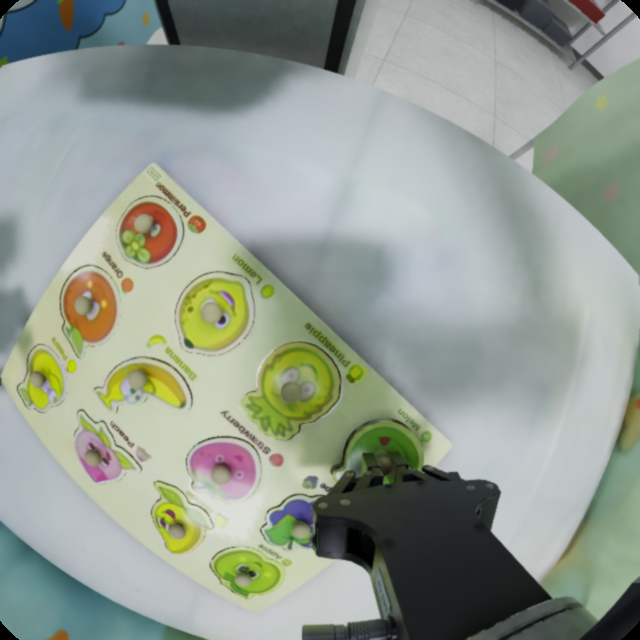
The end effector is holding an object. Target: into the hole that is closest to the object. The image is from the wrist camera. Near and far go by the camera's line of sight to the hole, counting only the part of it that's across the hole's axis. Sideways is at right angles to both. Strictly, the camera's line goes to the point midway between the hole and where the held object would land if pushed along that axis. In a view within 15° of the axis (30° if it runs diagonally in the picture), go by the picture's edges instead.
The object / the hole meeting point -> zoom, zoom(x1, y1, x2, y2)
zoom(280, 350, 460, 530)
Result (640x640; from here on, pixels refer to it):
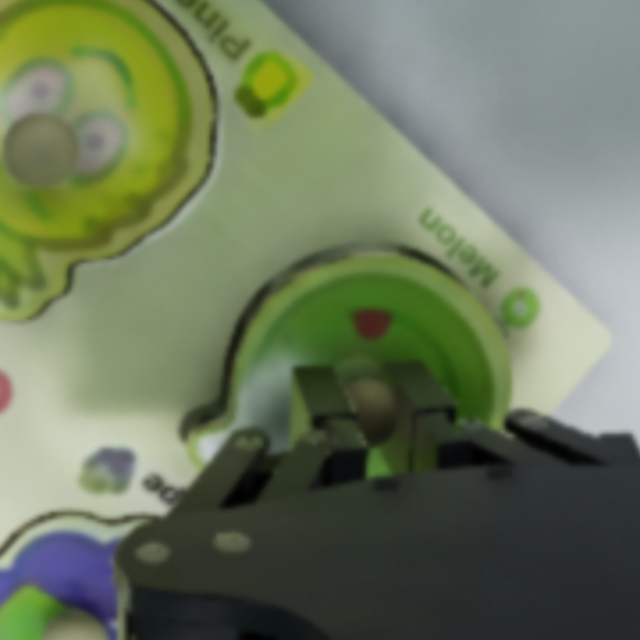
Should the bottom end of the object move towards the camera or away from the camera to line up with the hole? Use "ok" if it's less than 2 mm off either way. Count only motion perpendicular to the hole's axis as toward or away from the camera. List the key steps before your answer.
Leading end at [349, 417], hole at [339, 399]
Gap along the axis ≈ 6.6 mm
Pushed straight in, it lands at [339, 403]
Its miss has a component of 2.7 px away from the camera
Scale that way ≈ 4.39 px/mm
Offset = 2.7 / 4.39 = 0.6 mm
Answer: ok
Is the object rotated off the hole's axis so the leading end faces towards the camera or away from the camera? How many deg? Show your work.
If it were straight, the object would be seen about 31° from end-on
It's seen about 21° from end-on
Its back end leans 31 - 21 = 10° towards the camera, so its leading end points away from the camera
Answer: 10 degrees away
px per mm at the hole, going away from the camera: 4.4
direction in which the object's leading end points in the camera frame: [-0.03, 0.19, 0.98]
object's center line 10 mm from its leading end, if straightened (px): [366, 440]
